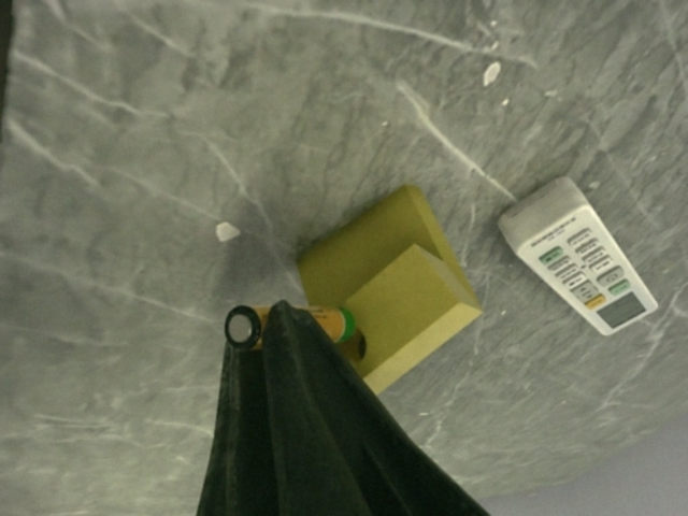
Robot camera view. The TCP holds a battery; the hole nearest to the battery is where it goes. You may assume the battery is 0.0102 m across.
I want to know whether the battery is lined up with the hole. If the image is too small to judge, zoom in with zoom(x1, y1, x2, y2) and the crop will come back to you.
zoom(290, 260, 430, 400)
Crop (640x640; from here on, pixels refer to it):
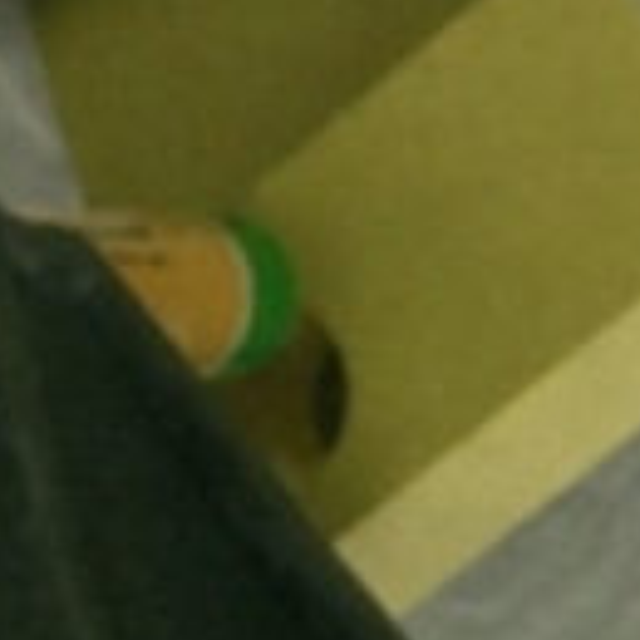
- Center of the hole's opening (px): [250, 393]
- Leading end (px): [239, 292]
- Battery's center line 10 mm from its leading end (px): [152, 296]
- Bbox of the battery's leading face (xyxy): [172, 212, 308, 373]
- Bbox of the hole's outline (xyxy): [156, 288, 348, 500]
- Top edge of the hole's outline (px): [260, 288]
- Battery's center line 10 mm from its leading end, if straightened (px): [171, 283]
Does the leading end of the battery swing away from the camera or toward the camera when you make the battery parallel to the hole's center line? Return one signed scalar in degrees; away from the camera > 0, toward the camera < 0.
+7.2
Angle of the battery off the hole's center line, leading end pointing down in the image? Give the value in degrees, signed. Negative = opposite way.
-4.8
